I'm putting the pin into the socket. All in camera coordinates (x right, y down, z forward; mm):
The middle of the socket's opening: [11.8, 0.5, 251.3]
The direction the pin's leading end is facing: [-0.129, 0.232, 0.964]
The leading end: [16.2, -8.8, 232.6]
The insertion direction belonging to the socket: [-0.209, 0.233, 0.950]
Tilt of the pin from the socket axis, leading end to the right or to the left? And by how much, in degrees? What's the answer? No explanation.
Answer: Right, 5°

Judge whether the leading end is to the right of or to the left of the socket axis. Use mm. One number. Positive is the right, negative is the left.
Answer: 0

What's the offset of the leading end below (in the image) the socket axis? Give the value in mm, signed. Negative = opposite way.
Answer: -5

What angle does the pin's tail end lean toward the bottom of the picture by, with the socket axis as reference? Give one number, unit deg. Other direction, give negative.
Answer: 0
